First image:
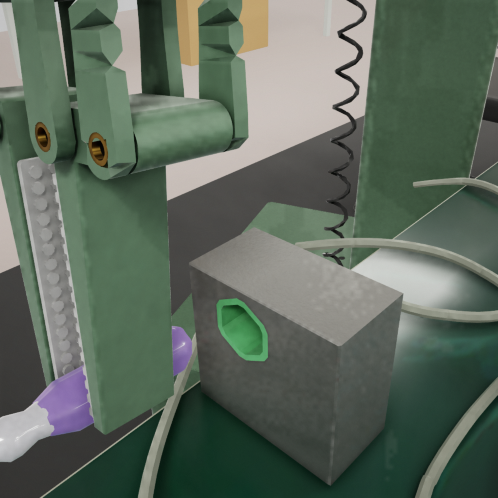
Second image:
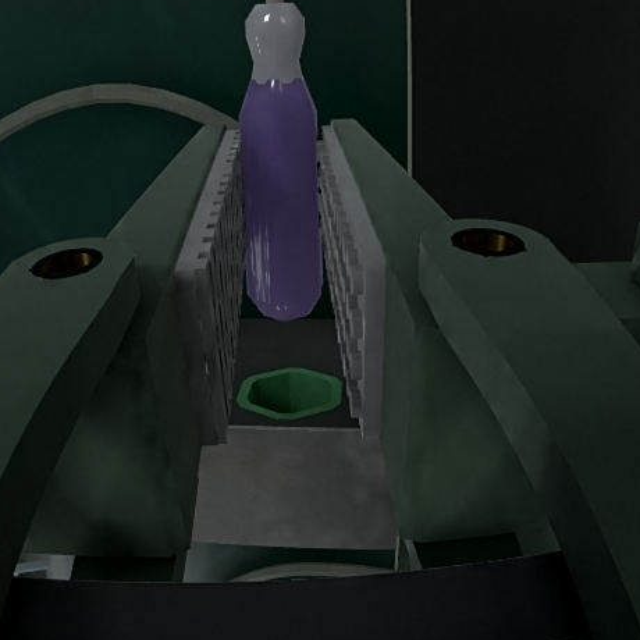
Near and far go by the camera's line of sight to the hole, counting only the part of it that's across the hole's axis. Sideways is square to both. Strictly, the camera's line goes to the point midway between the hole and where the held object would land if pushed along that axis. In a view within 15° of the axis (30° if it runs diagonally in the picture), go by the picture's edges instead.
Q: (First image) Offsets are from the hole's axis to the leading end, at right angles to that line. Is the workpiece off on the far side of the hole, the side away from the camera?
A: No

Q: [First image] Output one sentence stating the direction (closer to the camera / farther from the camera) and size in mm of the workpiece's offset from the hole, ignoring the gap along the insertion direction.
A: The workpiece is 6.9 mm closer to the camera.

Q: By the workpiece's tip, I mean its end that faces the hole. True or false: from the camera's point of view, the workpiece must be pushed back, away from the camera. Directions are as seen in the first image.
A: True

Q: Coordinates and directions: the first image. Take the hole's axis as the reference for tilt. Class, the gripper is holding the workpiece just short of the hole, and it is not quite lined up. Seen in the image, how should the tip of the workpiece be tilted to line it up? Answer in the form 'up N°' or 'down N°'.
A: up 3°

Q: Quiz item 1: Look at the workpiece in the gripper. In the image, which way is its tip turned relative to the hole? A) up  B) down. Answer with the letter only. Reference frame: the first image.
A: B

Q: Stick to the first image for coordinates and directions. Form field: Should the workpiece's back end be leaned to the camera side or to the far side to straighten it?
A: The back end should be leaned 4° to the far side.

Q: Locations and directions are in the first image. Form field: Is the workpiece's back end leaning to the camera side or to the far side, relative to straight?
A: The back end leans 4° to the camera side.

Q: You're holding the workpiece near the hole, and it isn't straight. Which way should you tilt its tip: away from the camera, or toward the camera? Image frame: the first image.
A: toward

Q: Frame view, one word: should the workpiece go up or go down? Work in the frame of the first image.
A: down

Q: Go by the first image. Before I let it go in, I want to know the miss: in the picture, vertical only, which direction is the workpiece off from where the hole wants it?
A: Up
